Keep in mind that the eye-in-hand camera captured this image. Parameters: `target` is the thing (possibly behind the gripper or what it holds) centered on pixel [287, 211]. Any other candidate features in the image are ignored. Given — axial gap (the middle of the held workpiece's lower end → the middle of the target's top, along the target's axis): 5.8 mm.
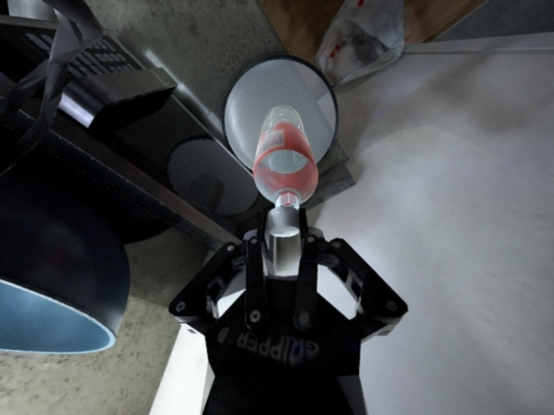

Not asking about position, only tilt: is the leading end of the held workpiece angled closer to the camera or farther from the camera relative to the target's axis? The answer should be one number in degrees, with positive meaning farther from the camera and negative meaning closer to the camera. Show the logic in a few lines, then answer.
Leading end at (283, 213)
20 mm back along its center line: (284, 232)
If it were straight, that would be at (284, 227)
The difference has a component of 5.2 px farther from the camera
At about 0.72 px/mm, that's 5.2 / 0.72 = 7.2 mm
Its tail end leans asin(7.2 / 20) = 21° that way, so its leading end points closer to the camera
=> -21
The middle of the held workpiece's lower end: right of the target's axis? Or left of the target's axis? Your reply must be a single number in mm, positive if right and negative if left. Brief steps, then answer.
Leading end at (283, 213), target at (287, 211)
Gap along the axis ≈ 5.8 mm
Pushed straight on, it lands at (283, 209)
Its miss has a component of 3.9 px left
Scale that way ≈ 0.96 px/mm
Offset = 3.9 / 0.96 = 4.1 mm
=> -4.1
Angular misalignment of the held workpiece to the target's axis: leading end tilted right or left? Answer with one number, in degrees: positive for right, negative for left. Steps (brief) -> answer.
Leading end at (283, 213)
20 mm back along its center line: (284, 232)
If it were straight, that would be at (284, 227)
The difference has a component of 0.3 px right
At about 1.06 px/mm, that's 0.3 / 1.06 = 0.3 mm
Its tail end leans asin(0.3 / 20) = 1° that way, so its leading end points left
=> -1
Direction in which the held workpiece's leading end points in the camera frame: [-0.02, -0.88, 0.48]
